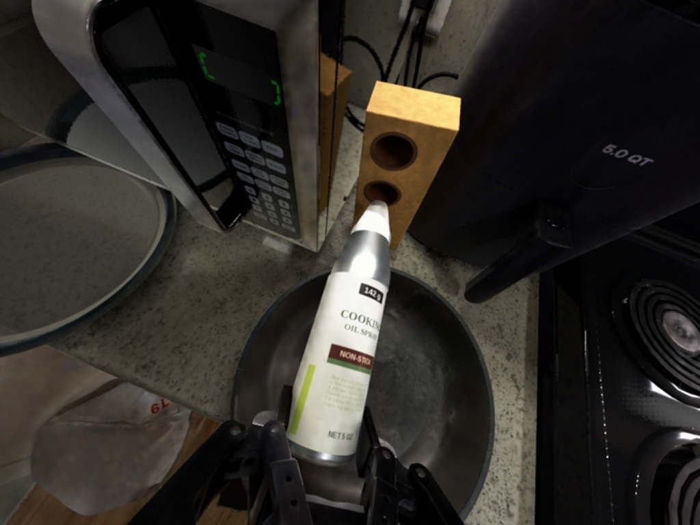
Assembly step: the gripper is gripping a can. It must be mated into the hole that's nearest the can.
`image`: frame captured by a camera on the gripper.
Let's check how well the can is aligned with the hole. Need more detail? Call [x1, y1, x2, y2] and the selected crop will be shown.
[260, 150, 450, 340]
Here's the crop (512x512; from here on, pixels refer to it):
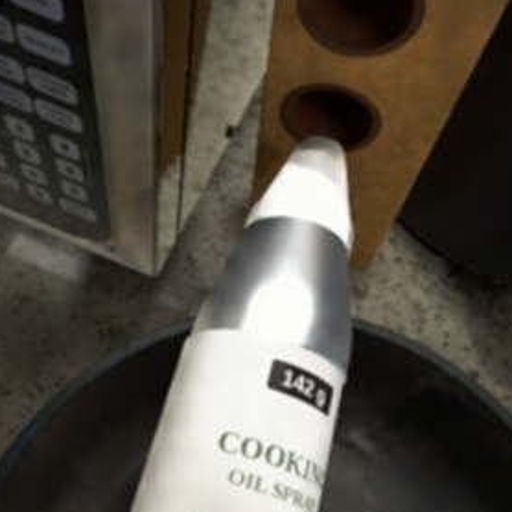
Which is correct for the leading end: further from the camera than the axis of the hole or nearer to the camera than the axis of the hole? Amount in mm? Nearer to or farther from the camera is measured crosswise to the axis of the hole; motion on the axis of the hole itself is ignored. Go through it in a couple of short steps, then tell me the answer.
Leading end at [322, 148], hole at [329, 120]
Gap along the axis ≈ 23.0 mm
Pushed straight in, it lands at [332, 104]
Its miss has a component of 15.6 px nearer to the camera
Scale that way ≈ 1.74 px/mm
Offset = 15.6 / 1.74 = 9.0 mm
Answer: 9.0 mm nearer
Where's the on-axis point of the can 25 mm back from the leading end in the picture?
[309, 199]
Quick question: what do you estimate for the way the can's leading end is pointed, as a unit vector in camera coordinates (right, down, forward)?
[0.25, -0.87, 0.42]
